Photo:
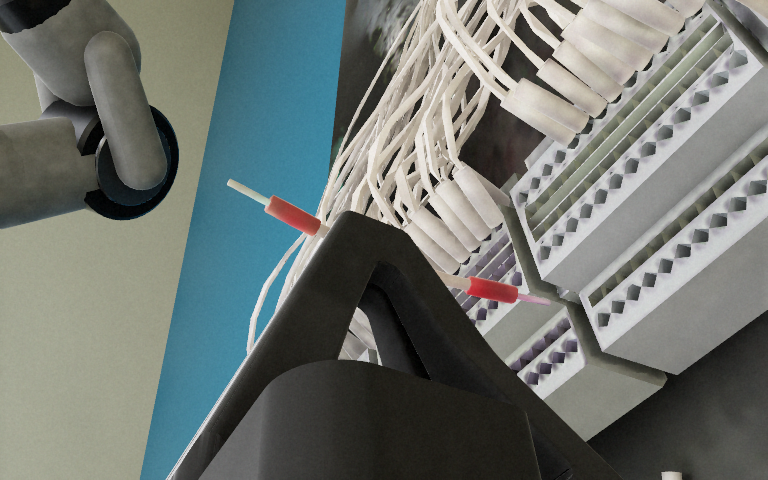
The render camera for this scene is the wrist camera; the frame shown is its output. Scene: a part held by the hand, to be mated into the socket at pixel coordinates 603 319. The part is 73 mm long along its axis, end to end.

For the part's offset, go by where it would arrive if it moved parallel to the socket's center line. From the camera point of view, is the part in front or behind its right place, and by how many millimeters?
In front, 6.6 mm

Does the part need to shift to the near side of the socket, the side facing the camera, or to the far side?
far

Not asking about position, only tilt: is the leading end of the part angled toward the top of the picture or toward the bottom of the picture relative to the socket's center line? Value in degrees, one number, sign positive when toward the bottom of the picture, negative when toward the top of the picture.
+1.2

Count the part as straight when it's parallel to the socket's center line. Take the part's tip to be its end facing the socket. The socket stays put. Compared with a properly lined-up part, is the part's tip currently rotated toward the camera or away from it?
The tip is rotated 5.2° toward the camera.

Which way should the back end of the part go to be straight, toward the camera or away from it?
Toward the camera, by 5.2°.

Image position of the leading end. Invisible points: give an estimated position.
(549, 303)

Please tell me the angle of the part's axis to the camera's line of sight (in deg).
55.7°

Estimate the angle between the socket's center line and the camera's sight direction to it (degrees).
46.3°

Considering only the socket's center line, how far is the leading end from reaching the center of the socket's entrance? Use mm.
22.4 mm

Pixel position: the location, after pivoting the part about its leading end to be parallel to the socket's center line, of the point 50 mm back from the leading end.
(347, 234)

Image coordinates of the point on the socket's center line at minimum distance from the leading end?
(531, 295)

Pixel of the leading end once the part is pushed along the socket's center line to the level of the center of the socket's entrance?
(622, 328)
